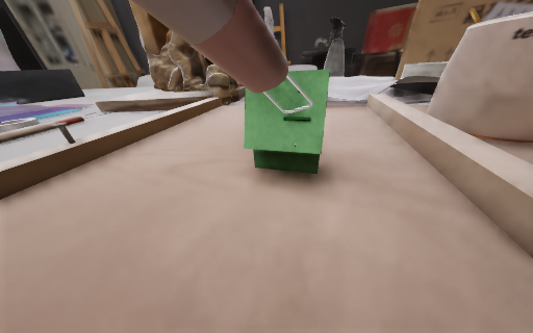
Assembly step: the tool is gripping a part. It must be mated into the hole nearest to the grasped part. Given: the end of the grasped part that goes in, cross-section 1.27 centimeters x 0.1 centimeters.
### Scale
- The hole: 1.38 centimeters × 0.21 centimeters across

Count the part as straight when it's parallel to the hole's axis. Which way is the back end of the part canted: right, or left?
It's canted left.
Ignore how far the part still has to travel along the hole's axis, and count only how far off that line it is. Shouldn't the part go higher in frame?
No
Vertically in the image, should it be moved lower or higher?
Lower
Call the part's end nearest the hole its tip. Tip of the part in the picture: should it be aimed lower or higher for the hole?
higher
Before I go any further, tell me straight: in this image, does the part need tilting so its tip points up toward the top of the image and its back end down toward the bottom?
Yes
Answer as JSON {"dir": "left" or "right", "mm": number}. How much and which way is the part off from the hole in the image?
{"dir": "right", "mm": 2.2}
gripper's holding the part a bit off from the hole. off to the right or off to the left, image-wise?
to the right
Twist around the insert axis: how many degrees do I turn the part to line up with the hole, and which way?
14°, clockwise
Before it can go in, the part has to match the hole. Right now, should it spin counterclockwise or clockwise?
clockwise
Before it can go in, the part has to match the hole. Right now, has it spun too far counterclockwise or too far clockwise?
counterclockwise
